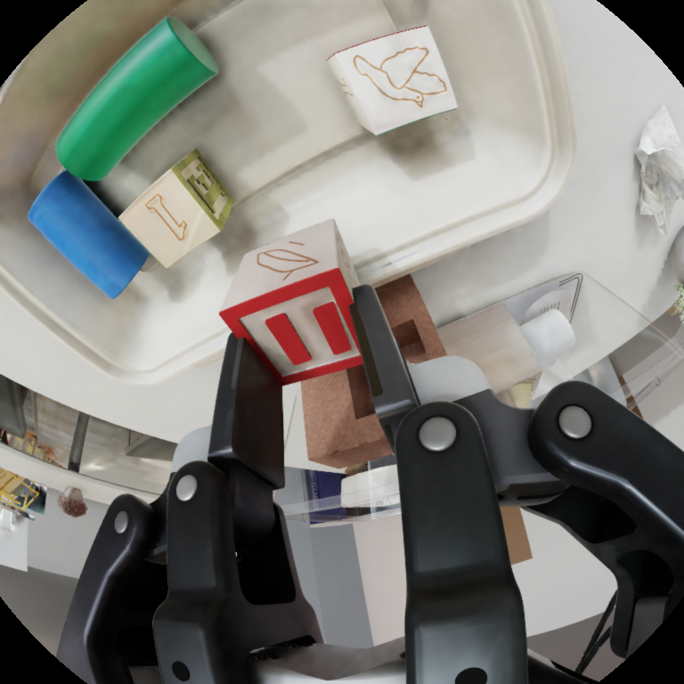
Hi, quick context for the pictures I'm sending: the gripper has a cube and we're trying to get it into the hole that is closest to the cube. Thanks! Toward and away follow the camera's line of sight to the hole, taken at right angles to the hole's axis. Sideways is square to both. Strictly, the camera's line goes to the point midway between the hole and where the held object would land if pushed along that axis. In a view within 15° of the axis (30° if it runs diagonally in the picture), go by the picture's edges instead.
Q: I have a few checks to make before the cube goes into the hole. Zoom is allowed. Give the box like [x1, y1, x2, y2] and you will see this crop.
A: [170, 170, 520, 520]
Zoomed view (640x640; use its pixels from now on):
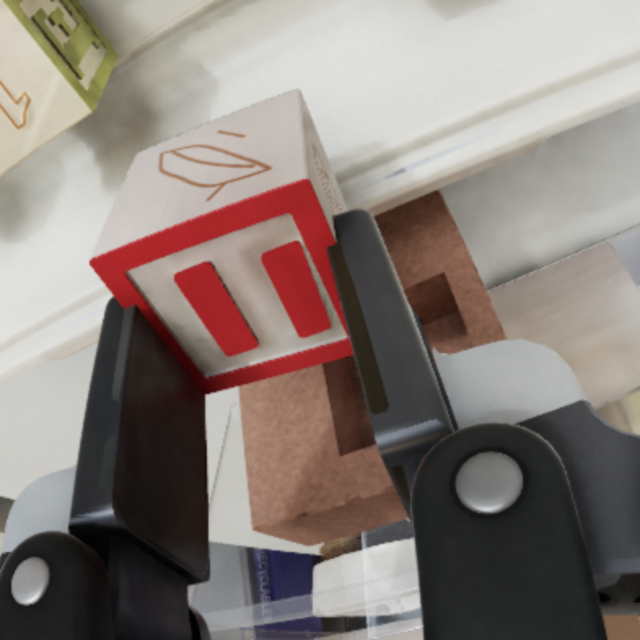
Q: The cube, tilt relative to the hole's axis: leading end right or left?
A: Left
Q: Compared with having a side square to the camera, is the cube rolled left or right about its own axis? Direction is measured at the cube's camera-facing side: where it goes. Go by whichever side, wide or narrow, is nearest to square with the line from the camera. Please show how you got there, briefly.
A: Across its leading end, its midline runs from (203,330) to (365,281)
Square to the camera, that would run from (205,349) to (358,265)
So it's rolled about 19° left
So: Left
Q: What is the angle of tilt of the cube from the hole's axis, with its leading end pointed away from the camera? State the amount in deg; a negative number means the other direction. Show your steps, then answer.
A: If it were straight, the cube would be seen about 45° from end-on
It's seen about 50° from end-on
Its rear end leans 50 - 45 = 5° away from the camera, so its leading end points towards the camera
So: -5
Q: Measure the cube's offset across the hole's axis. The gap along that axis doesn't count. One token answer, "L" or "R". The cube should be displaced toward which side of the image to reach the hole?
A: R
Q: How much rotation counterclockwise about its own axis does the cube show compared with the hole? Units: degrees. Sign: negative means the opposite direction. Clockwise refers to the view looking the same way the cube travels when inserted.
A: -1
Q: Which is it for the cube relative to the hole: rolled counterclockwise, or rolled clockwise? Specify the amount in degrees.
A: 1° clockwise
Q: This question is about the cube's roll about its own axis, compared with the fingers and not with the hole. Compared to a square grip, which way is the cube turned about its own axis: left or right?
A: Left
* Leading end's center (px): (281,307)
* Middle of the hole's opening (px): (395,360)
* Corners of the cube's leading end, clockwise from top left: (210,276), (355,229), (378,348), (196,397)
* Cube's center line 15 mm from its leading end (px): (245,240)
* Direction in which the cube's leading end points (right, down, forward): [0.33, 0.67, 0.67]
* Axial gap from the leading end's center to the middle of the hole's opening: 37.6 mm
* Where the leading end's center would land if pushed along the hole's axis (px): (368,390)
